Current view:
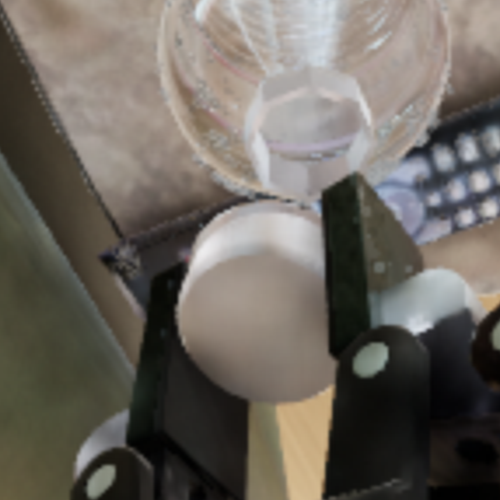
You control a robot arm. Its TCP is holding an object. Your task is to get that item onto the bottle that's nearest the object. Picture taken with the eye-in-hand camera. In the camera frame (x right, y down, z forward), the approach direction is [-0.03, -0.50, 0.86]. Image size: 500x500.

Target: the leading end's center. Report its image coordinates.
(279, 284)
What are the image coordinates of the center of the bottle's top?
(310, 145)
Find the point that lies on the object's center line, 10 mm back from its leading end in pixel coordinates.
(265, 317)
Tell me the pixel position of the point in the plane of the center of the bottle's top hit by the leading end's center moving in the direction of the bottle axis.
(276, 175)
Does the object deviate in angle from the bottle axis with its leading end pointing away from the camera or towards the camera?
away
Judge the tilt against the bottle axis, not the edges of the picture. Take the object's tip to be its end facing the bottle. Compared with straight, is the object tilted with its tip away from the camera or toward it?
It's tilted with its tip away from the camera.
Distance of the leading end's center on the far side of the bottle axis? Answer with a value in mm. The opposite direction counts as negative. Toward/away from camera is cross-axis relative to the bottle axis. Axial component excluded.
+6.0
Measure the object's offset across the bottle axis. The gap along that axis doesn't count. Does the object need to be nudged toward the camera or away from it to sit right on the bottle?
Toward it
